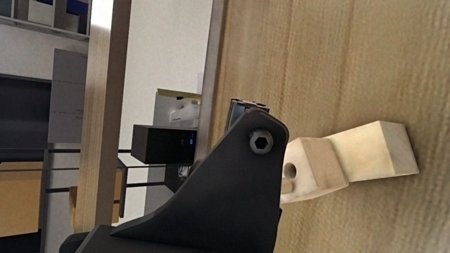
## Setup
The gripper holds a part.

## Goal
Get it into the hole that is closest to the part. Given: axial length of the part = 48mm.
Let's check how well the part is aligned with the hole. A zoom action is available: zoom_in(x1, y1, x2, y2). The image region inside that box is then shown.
zoom_in(230, 140, 330, 240)
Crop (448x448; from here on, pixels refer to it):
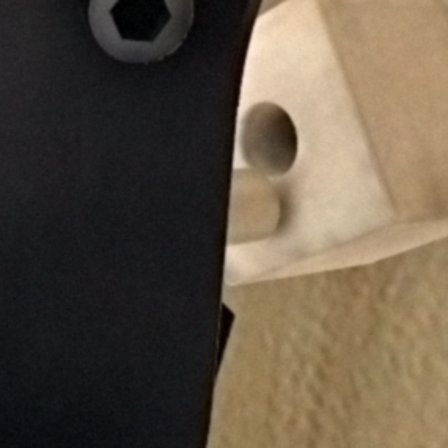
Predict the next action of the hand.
Move the part 7.8 mm up in the image and 2.0 mm towards the camera. Then push it straight in.
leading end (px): [253, 204]
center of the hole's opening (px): [266, 140]
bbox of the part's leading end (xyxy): [226, 167, 281, 241]
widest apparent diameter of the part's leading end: 76 px
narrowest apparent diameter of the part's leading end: 54 px
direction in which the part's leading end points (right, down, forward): [0.83, 0.04, 0.56]
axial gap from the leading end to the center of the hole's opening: 1.6 mm
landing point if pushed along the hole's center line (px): [262, 203]
